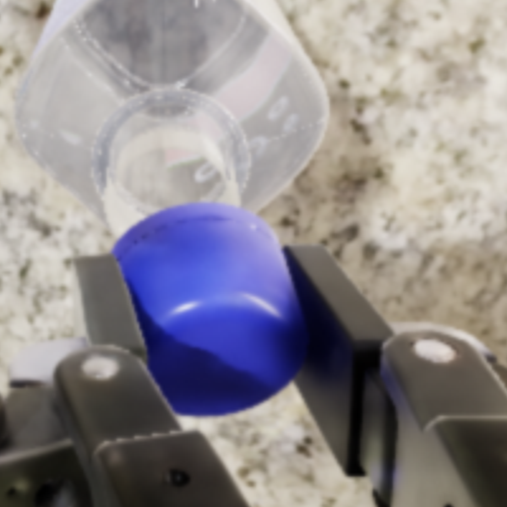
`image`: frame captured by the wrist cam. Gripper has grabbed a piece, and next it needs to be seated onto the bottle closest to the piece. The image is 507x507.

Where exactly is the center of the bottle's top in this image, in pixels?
(171, 203)
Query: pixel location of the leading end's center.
(192, 267)
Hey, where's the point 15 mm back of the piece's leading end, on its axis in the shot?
(208, 332)
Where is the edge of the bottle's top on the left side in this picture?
(103, 207)
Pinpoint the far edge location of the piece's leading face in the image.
(192, 326)
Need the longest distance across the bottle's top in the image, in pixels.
137
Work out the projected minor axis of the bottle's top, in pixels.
122
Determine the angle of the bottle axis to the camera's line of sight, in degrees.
23.2
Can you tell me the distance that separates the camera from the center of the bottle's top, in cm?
18.6 cm
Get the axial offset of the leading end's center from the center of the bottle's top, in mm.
16.7
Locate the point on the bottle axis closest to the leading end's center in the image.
(173, 241)
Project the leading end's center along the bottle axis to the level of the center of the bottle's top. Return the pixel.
(188, 227)
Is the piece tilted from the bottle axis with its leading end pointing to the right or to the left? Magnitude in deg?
7.0° left
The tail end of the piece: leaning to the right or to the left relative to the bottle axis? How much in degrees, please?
7.0° right
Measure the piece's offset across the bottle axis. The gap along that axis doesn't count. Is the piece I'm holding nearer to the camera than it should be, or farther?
It's farther than it should be.
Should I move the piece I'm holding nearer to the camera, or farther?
I should move it nearer.
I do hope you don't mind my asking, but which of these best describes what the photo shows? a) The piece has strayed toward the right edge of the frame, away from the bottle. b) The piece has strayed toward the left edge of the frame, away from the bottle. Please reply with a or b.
a
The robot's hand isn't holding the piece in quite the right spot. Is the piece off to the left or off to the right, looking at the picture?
It's off to the right.
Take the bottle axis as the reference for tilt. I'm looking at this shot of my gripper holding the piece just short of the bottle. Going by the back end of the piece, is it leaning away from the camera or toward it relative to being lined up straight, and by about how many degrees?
Away from the camera, 18.7°
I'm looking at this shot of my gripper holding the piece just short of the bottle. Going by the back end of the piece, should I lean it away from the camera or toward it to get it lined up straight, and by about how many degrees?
Toward the camera, 18.7°
